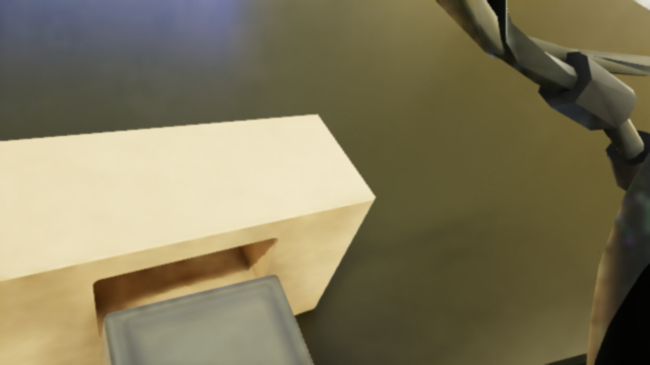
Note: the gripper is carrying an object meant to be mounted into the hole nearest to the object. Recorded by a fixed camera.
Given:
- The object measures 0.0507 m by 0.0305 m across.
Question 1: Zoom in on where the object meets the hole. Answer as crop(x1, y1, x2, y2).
crop(10, 5, 370, 365)
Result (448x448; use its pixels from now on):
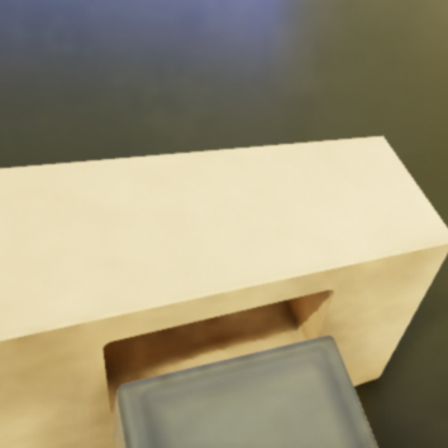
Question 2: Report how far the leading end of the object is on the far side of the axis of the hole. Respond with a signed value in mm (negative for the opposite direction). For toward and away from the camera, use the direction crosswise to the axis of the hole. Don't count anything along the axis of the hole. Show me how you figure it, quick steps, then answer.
Leading end at [225, 381], hole at [225, 350]
Gap along the axis ≈ 4.6 mm
Pushed straight in, it lands at [220, 365]
Its miss has a component of 11.9 px further from the camera
Scale that way ≈ 1.85 px/mm
Offset = 11.9 / 1.85 = 6.4 mm
=> 6.4
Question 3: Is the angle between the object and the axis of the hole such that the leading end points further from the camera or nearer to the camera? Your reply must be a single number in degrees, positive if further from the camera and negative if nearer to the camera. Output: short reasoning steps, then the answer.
Leading end at [225, 381]
10 mm back along its center line: [236, 419]
If it were straight, that would be at [237, 417]
The difference has a component of 1.5 px further from the camera
At about 1.57 px/mm, that's 1.5 / 1.57 = 1.0 mm
Its back end leans asin(1.0 / 10) = 6° that way, so its leading end points nearer to the camera
=> -6
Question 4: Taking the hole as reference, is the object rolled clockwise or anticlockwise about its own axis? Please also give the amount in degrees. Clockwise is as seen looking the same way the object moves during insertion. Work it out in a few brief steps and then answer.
Across its leading end, its midline runs from [113, 410] to [317, 357]
Matched to the hole, that would run from [113, 412] to [318, 355]
So it's rolled about 3° clockwise
=> clockwise, 3°
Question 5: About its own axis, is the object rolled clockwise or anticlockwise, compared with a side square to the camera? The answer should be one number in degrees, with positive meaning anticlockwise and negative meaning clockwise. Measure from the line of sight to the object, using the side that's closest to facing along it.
-15
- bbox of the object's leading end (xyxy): [111, 331, 334, 433]
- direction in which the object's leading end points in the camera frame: [-0.40, -0.79, 0.47]
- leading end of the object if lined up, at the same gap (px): [231, 366]
